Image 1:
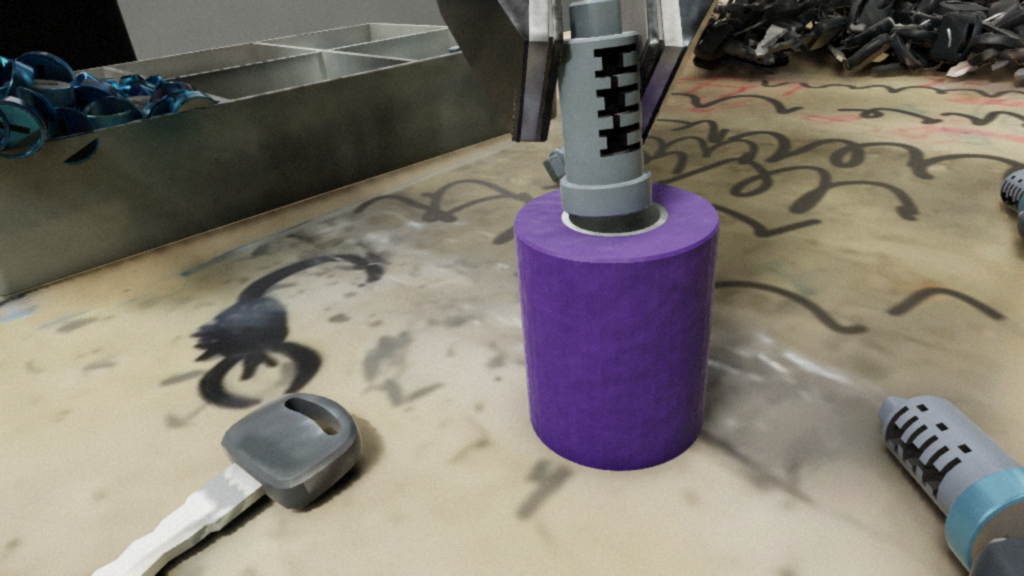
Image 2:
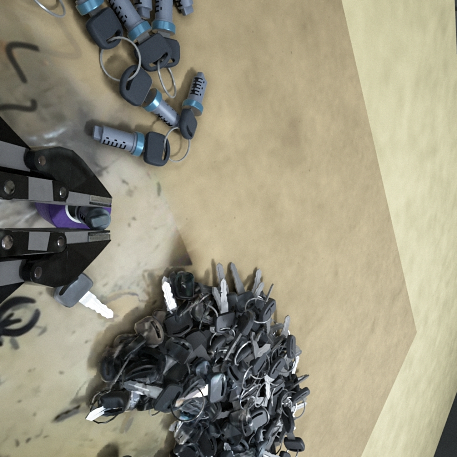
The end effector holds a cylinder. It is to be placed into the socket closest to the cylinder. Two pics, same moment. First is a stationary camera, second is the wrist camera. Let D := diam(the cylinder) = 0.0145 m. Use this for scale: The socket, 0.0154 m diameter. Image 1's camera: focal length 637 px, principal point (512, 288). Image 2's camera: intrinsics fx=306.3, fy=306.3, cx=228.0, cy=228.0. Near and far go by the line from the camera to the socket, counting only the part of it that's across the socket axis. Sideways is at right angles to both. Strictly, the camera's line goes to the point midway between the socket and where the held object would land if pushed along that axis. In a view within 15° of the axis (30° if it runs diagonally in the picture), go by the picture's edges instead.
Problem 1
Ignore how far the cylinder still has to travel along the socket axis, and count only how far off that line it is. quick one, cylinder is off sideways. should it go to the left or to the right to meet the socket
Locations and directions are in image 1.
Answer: to the right

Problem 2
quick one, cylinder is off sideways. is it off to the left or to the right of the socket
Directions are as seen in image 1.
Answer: to the left

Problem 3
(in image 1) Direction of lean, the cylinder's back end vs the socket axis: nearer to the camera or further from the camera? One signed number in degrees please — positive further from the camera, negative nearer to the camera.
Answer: 5.6

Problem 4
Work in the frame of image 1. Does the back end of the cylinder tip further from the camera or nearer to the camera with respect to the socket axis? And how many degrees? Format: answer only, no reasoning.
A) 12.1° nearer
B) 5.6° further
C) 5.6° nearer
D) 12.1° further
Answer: B

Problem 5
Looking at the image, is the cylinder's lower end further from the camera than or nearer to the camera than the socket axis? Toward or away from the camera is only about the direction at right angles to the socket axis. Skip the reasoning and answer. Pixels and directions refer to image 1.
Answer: Nearer

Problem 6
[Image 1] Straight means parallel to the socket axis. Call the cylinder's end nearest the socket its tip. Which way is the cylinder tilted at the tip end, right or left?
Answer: Right

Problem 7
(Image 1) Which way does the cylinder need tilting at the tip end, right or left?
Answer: Left
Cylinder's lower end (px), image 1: (606, 205)
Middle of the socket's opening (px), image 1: (614, 214)
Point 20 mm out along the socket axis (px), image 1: (613, 94)
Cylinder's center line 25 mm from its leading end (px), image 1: (596, 43)
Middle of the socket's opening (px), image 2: (82, 207)
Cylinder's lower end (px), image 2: (88, 211)
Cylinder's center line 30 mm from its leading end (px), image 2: (100, 220)
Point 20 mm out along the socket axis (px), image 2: (93, 212)
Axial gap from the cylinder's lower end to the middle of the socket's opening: 2.9 mm
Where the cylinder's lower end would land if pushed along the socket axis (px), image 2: (87, 211)
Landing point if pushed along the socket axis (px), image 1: (606, 222)
